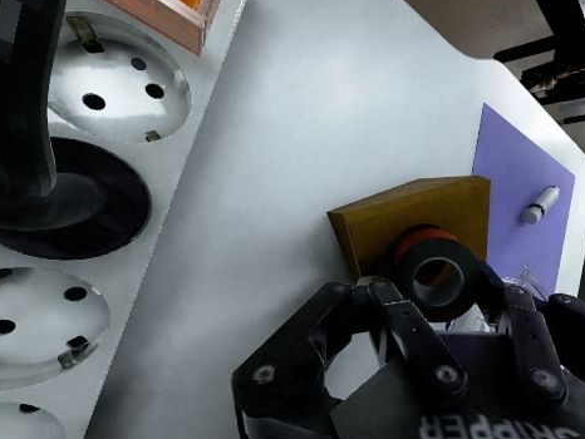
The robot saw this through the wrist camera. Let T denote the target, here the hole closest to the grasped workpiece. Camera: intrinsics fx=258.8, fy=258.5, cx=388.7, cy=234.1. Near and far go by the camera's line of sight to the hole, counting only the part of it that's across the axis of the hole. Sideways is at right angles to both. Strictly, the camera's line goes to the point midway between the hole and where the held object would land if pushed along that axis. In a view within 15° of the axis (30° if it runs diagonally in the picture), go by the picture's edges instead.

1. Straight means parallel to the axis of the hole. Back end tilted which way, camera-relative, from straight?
Toward the camera.
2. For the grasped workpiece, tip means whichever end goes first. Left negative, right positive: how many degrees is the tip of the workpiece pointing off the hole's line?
6°
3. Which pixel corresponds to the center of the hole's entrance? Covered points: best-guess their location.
[417, 258]
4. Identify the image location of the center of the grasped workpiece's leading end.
[430, 267]
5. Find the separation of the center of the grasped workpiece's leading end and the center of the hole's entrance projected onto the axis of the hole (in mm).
13 mm
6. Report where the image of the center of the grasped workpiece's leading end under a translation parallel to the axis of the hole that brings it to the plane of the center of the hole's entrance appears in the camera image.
[421, 257]
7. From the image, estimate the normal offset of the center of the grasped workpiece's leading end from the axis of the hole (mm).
3 mm
